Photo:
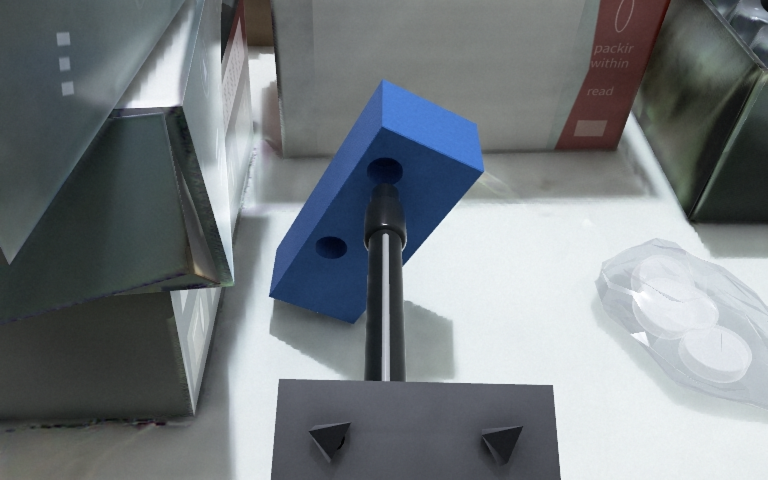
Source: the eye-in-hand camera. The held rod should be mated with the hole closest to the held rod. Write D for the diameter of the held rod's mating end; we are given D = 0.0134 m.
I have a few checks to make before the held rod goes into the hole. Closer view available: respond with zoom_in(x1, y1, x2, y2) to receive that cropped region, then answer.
zoom_in(310, 130, 460, 280)
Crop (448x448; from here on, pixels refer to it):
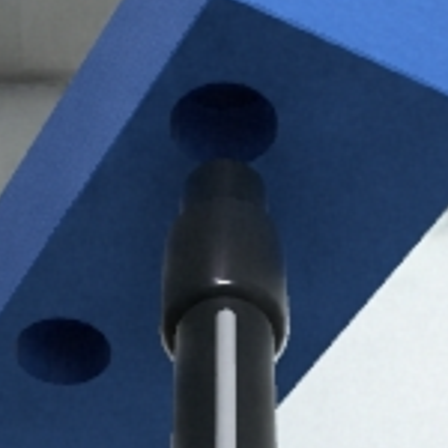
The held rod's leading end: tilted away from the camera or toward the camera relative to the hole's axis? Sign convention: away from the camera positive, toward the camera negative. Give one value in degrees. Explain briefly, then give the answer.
If it were straight, the held rod would be seen about 42° from end-on
It's seen about 30° from end-on
Its tail end leans 42 - 30 = 12° toward the camera, so its leading end points away from the camera
So: 12
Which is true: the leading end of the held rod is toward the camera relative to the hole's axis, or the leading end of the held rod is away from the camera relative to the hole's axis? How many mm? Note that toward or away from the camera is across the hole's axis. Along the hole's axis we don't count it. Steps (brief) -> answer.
Leading end at (224, 192), hole at (223, 125)
Gap along the axis ≈ 8.5 mm
Pushed straight in, it lands at (224, 156)
Its miss has a component of 31.3 px away from the camera
Scale that way ≈ 4.85 px/mm
Offset = 31.3 / 4.85 = 6.5 mm
So: 6.5 mm away
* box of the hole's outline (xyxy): [169, 82, 277, 166]
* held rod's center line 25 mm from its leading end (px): (224, 279)
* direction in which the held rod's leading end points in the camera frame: [0.00, -0.56, 0.83]
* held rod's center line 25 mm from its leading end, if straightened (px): (224, 306)
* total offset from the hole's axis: 6.4 mm
